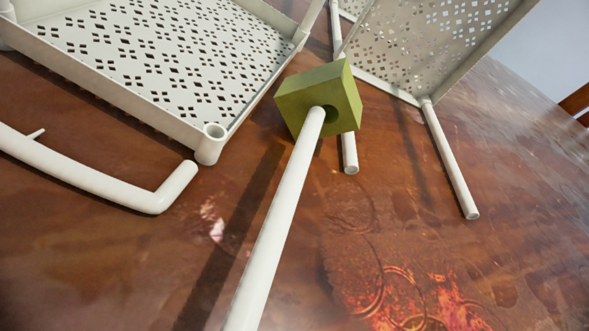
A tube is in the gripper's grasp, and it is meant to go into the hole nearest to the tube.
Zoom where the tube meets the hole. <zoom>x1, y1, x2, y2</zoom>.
<zoom>290, 50, 390, 150</zoom>
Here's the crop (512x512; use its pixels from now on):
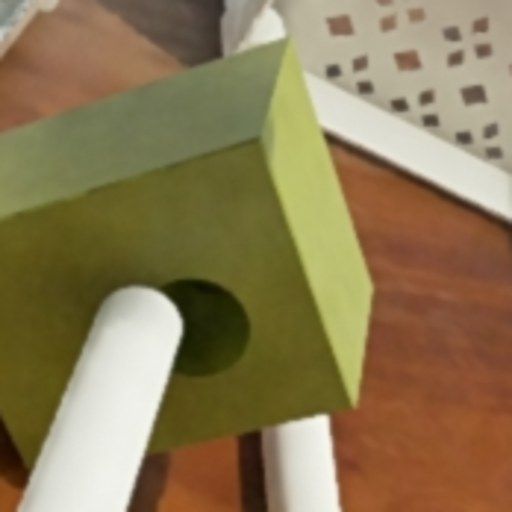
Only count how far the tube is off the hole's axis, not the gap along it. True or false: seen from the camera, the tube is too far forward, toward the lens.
True
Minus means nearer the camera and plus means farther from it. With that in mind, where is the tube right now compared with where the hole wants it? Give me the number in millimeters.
-2.3 mm
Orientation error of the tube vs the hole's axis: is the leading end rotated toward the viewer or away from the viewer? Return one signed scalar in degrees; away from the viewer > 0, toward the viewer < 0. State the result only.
0.7
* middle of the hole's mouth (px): [194, 328]
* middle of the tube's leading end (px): [139, 324]
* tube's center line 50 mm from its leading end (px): [82, 481]
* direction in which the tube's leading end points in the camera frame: [0.24, -0.63, 0.74]
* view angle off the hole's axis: 31.7°
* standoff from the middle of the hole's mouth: 8.0 mm
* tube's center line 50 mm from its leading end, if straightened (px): [82, 485]
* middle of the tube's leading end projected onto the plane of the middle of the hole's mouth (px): [147, 302]
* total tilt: 0.8°
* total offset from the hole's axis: 10.1 mm
